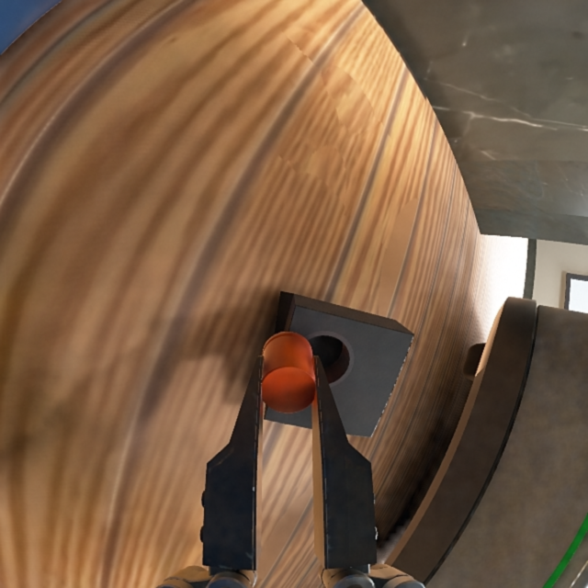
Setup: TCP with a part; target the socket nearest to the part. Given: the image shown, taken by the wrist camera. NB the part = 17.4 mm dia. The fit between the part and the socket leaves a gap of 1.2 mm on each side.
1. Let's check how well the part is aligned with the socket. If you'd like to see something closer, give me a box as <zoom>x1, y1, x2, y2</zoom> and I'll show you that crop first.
<zoom>130, 220, 370, 460</zoom>
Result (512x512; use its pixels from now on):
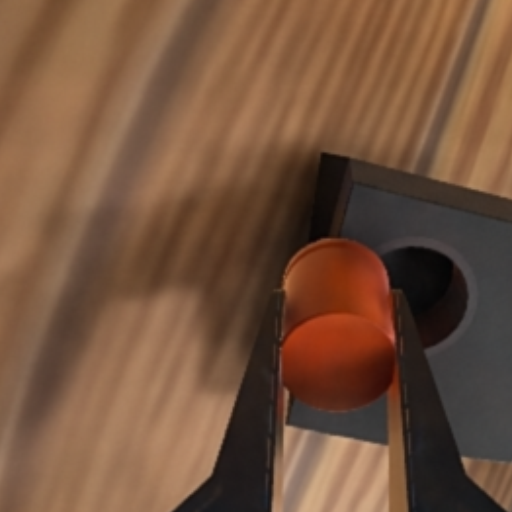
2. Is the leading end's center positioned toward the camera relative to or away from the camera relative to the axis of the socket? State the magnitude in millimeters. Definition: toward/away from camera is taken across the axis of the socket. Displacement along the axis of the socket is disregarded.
Toward, 5.3 mm
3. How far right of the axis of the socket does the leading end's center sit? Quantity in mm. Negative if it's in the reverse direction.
-12.1
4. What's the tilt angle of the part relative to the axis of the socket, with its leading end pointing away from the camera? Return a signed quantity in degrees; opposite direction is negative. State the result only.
-4
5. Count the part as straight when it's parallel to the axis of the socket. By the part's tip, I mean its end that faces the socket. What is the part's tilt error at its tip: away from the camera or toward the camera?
The tip is off by 4° toward the camera.
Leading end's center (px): (335,285)
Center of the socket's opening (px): (411,301)
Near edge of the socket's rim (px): (403,246)
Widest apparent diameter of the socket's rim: 116 px
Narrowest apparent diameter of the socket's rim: 104 px
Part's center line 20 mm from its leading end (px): (337,350)
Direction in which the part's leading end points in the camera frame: [-0.03, -0.25, 0.97]
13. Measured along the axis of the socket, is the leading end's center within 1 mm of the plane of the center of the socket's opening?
Yes
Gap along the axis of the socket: 0.8 mm
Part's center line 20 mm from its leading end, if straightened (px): (336,341)
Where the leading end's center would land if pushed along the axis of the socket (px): (335,283)
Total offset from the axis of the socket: 13.2 mm
